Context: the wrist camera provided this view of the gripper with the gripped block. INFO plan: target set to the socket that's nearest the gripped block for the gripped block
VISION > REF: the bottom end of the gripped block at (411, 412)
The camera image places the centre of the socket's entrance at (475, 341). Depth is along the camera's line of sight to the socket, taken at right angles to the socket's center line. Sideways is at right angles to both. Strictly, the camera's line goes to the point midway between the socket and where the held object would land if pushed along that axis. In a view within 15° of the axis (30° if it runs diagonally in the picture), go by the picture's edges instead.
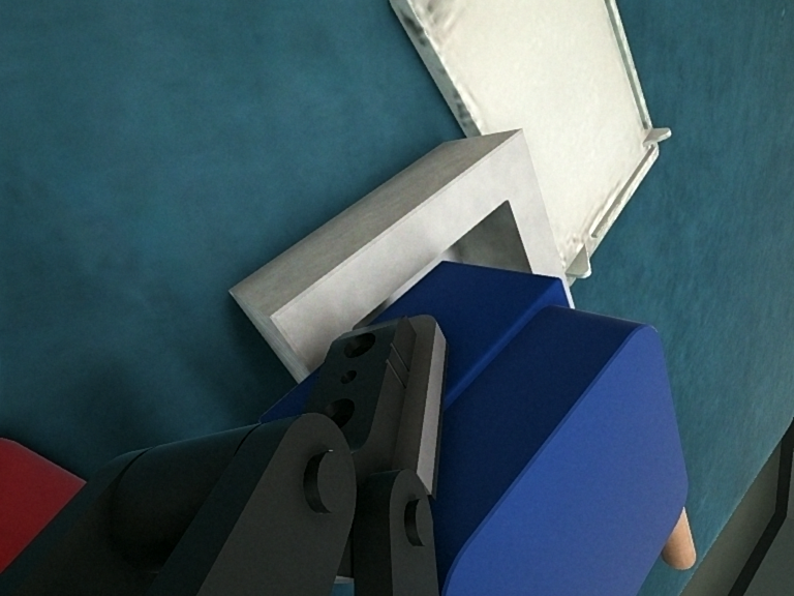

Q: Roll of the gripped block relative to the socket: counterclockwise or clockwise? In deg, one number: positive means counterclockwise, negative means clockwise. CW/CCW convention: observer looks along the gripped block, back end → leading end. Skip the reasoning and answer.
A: 0
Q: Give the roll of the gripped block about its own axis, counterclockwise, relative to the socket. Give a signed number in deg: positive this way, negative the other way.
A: 0
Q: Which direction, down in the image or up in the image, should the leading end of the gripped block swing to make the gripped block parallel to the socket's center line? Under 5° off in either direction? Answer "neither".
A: neither
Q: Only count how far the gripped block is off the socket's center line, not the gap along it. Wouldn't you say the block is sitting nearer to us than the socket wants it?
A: Yes
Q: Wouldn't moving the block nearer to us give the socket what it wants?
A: No
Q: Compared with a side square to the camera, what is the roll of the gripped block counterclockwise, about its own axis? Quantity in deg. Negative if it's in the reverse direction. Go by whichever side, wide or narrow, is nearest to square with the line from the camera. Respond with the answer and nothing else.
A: -19
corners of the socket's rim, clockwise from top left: (350, 328), (508, 198), (558, 350), (443, 479)
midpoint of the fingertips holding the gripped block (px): (455, 441)
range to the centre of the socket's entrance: 13.9 cm
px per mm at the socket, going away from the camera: 2.2
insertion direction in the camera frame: [-0.57, -0.17, 0.81]
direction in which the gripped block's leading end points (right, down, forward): [-0.57, -0.16, 0.81]
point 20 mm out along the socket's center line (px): (526, 360)
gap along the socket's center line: 2 mm
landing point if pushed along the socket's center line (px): (408, 410)
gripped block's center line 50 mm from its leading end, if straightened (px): (564, 513)
